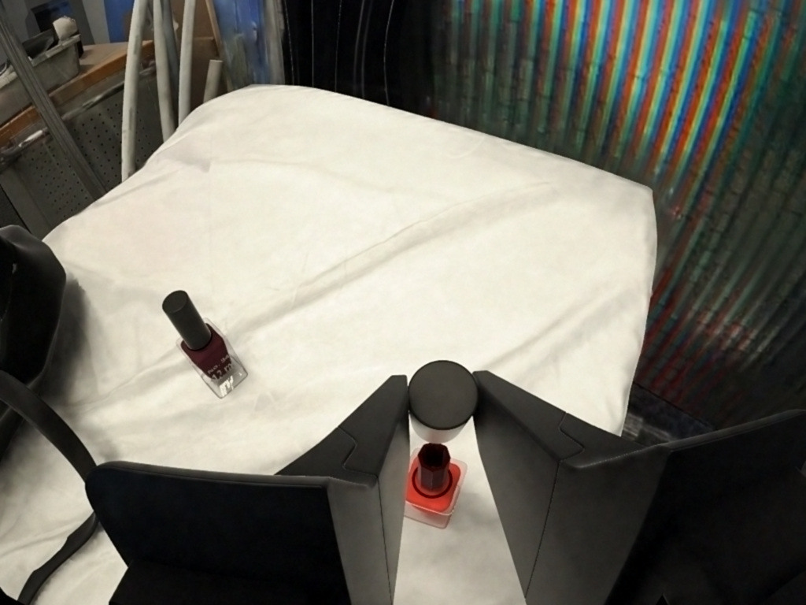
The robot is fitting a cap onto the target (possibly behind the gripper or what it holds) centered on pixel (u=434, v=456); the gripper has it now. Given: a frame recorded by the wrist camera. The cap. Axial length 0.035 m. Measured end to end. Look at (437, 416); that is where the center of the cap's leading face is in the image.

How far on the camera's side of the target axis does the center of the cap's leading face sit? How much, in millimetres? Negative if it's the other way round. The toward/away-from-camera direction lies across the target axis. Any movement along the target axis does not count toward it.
-0.6
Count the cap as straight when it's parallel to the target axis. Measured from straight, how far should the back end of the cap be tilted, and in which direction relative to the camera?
16°, away from the camera
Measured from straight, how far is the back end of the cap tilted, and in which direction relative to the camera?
16°, toward the camera
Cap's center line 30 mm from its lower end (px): (442, 397)
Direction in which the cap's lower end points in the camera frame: [0.04, 0.41, 0.91]
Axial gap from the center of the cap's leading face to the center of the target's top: 35.1 mm
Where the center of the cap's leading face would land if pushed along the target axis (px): (434, 454)
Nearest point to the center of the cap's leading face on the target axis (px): (437, 418)
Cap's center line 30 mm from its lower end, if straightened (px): (441, 366)
